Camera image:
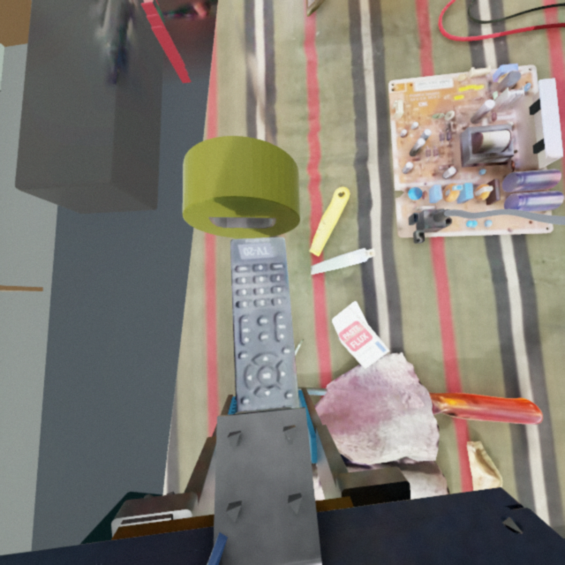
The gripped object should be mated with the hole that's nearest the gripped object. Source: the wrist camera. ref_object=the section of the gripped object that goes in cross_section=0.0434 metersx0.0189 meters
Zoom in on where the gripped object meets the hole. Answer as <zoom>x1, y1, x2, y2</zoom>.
<zoom>130, 190, 410, 470</zoom>
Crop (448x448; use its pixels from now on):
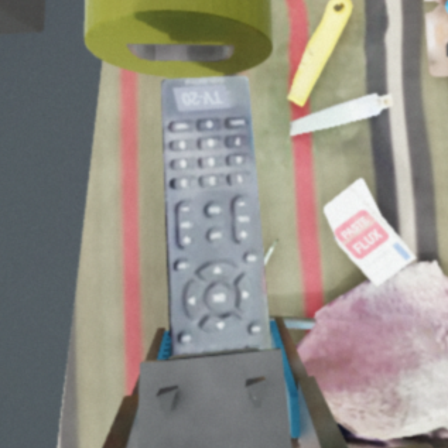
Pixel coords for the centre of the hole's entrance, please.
(182,53)
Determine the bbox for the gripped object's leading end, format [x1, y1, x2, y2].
[161, 75, 247, 88]
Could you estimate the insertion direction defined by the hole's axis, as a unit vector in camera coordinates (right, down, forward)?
[-0.02, -1.00, 0.08]
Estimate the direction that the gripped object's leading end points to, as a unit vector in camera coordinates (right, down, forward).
[-0.07, -0.99, 0.11]
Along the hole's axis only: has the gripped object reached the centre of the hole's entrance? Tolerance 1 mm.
no
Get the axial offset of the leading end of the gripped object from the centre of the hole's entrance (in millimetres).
17.6
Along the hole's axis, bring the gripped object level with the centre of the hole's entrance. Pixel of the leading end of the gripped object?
(204,49)
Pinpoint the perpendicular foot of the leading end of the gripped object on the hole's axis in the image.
(183,85)
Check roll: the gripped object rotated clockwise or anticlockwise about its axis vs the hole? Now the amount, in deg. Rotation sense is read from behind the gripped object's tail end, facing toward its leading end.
0°
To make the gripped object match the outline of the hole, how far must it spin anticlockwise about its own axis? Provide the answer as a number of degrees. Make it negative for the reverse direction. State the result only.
0
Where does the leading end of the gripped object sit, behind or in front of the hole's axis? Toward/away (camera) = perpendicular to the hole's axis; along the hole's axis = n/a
in front
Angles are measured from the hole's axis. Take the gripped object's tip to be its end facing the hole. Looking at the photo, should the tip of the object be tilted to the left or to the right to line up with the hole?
To the right.
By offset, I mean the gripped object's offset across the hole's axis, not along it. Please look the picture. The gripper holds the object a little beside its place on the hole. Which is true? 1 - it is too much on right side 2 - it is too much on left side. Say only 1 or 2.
1
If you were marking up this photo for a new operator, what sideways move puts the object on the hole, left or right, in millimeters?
Left, 11.4 mm
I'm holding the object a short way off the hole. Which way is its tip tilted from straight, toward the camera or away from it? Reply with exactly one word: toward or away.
away
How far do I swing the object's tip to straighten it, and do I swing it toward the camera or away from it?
3°, toward the camera
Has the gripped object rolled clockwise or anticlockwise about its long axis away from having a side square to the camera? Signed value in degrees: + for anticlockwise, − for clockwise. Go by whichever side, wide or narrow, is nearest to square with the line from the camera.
0
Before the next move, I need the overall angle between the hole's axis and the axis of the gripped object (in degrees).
4
